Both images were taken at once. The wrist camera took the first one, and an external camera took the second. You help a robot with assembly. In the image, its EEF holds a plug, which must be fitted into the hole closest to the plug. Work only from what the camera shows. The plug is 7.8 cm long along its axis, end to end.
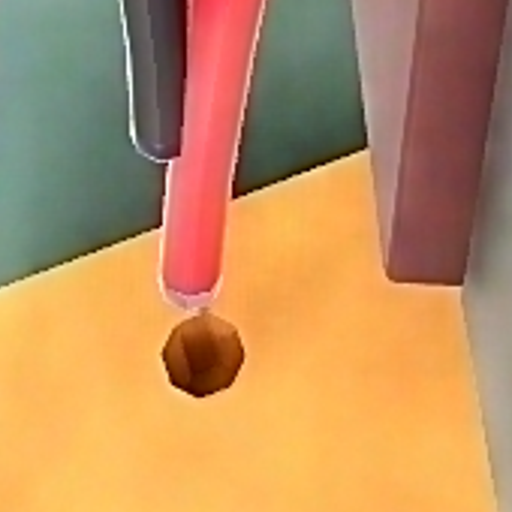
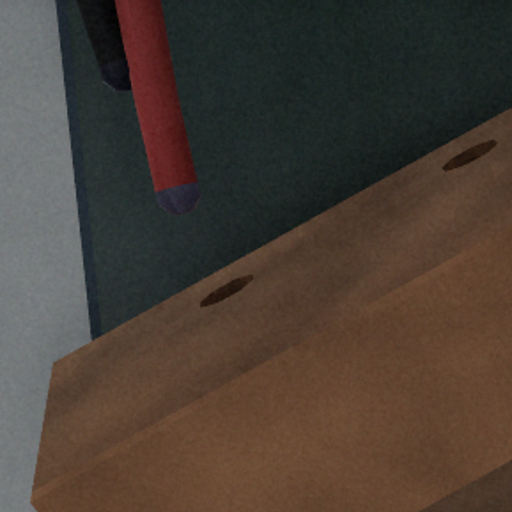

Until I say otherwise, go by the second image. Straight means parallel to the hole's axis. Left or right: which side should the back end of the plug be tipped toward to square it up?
Left
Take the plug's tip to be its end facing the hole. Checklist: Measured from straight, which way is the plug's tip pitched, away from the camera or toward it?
The tip is pitched 13° toward the camera.
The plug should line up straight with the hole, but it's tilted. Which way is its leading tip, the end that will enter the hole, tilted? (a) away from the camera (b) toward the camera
b
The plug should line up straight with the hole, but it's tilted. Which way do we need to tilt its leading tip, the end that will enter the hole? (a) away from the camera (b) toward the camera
a
